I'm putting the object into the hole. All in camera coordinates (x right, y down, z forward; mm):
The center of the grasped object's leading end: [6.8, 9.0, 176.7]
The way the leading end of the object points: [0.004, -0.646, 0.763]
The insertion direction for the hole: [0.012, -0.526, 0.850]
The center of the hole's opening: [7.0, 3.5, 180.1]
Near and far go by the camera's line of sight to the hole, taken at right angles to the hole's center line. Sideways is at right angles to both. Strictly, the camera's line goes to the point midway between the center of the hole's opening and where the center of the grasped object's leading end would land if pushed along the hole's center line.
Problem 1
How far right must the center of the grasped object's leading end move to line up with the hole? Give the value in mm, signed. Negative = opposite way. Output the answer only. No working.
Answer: 0.3

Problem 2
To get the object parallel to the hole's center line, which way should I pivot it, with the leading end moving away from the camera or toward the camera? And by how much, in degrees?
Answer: away, 8.5°

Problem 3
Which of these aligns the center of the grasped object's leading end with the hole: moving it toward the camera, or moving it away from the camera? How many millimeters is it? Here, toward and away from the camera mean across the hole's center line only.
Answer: toward, 2.9 mm

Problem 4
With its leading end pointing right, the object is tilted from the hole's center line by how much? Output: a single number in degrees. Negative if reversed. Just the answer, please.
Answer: 0.0
